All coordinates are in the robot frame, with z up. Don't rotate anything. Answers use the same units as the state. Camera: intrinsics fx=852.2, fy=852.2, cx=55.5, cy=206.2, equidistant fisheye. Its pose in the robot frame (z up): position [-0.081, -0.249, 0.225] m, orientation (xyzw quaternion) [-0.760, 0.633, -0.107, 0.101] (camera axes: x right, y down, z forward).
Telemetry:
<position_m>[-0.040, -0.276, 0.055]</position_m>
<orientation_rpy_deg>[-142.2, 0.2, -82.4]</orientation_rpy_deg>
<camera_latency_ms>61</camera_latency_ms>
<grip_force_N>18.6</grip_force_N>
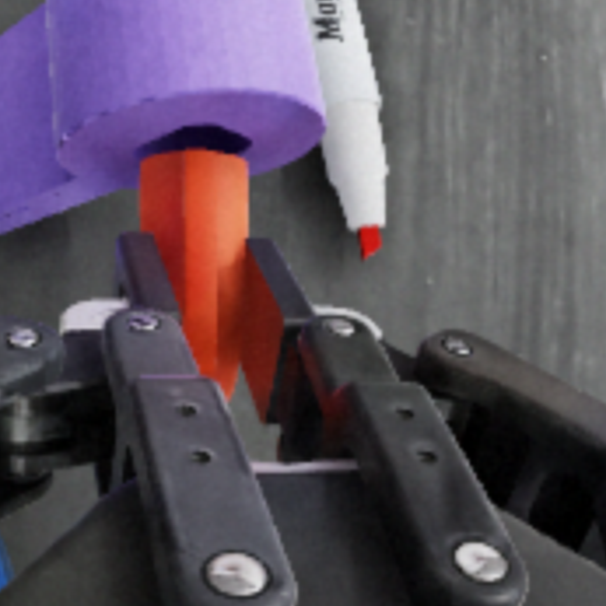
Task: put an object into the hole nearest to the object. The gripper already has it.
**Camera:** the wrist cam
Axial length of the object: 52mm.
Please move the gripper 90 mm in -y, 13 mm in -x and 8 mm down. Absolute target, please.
[-0.053, -0.366, 0.047]
